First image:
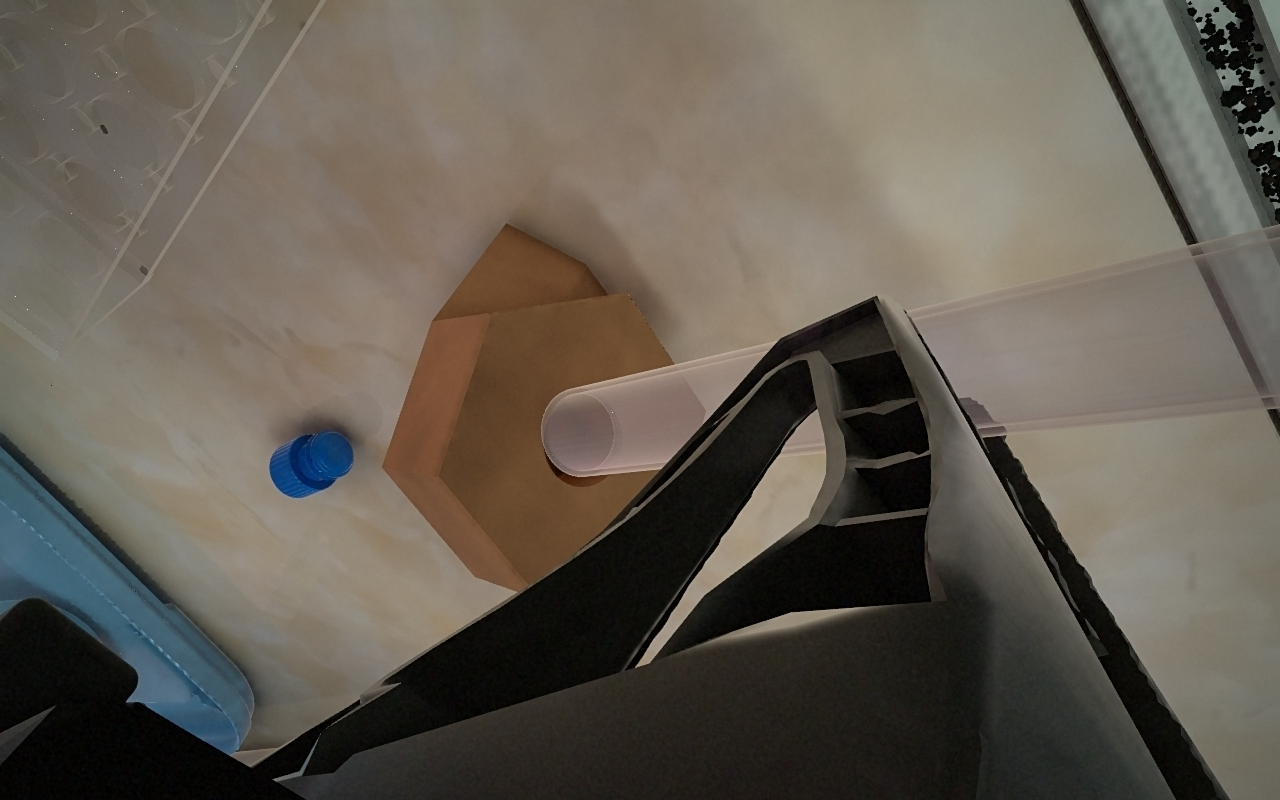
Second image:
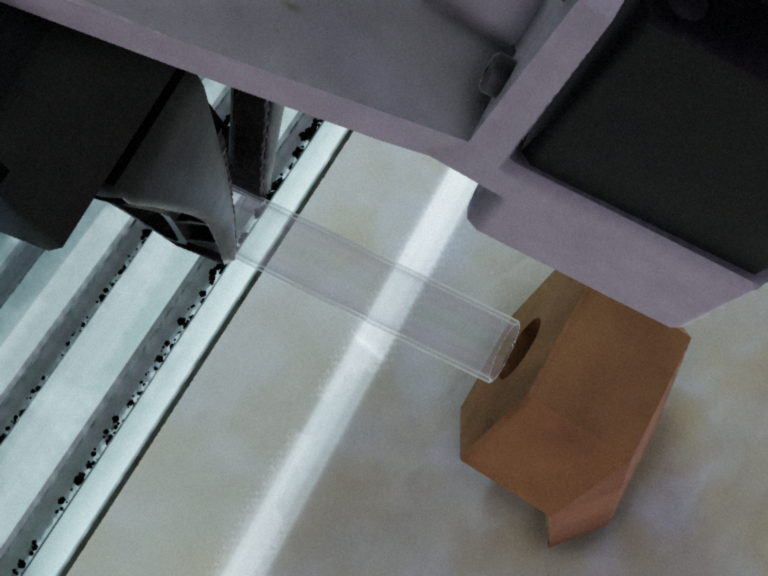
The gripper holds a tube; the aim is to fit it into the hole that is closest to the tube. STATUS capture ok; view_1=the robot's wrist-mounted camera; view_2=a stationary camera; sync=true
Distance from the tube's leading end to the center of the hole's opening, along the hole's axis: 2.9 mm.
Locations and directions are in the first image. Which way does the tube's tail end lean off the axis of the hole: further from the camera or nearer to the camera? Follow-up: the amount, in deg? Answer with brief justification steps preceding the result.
If it were straight, the tube would be seen about 31° from end-on
It's seen about 30° from end-on
Its tail end leans 31 - 30 = 1° nearer to the camera, so its leading end points further from the camera
Answer: nearer, 1 degree
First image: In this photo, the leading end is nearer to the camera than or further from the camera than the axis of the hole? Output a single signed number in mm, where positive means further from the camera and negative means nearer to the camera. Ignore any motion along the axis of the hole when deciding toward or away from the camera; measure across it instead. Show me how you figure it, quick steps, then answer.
The first image: leading end at [580, 432], hole at [584, 440]
The second image: leading end at [504, 352], hole at [519, 348]
Let g be the gap along the axis, d the offset away from the first image's camera, and s the offset downward in the first image
s ≈ -1.4 mm
In the first image it looks -0.8 mm out along the axis: 0.52 g + 0.85 d + 0.01 s = -0.8
In the second image it looks 2.4 mm out along the axis: 0.97 g + 0.2 d - 0.11 s = 2.4
Solving: g = 2.9 mm, d = -2.7 mm
Answer: -2.7
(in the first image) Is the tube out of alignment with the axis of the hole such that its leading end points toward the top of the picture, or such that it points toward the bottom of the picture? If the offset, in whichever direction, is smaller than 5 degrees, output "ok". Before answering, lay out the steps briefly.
Leading end at [580, 432]
50 mm back along its center line: [773, 400]
If it were straight, that would be at [781, 445]
The difference has a component of 44.1 px toward the top of the picture
At about 7.74 px/mm, that's 44.1 / 7.74 = 5.7 mm
Its tail end leans asin(5.7 / 50) = 7° that way, so its leading end points toward the bottom of the picture
Answer: down
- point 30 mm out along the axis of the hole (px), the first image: [689, 448]
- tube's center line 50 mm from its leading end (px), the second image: [299, 252]
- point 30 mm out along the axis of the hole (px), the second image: [405, 275]
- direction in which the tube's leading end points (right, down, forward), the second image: [0.90, 0.44, 0.03]
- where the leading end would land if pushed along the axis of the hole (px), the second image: [514, 358]
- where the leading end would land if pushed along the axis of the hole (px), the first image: [571, 431]
